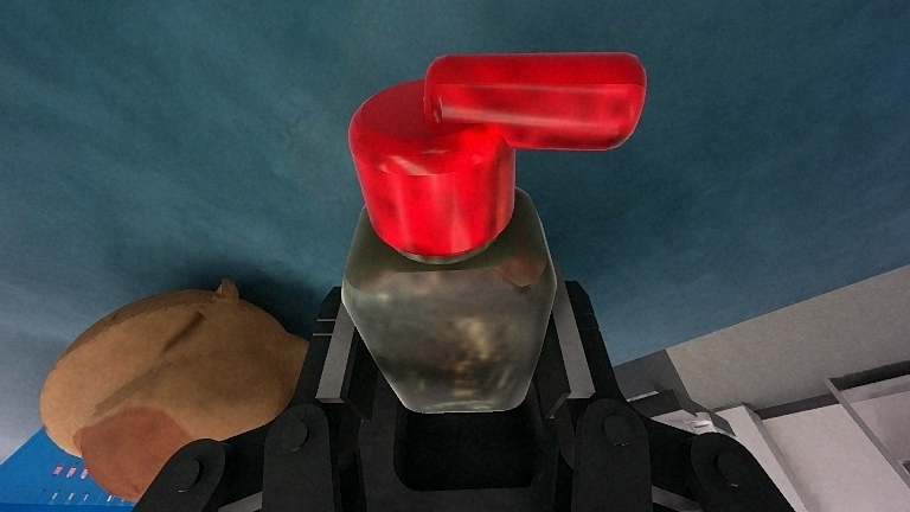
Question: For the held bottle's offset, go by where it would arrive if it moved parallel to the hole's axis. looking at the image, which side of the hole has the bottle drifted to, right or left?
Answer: left
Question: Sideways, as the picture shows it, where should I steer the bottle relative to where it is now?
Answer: Further right
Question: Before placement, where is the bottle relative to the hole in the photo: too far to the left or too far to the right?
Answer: It's too far to the left.
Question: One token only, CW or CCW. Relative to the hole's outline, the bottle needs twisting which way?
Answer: CCW
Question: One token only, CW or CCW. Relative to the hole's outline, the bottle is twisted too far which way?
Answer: CW
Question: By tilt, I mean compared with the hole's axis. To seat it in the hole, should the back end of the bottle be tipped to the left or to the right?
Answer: right
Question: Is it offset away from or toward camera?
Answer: Away
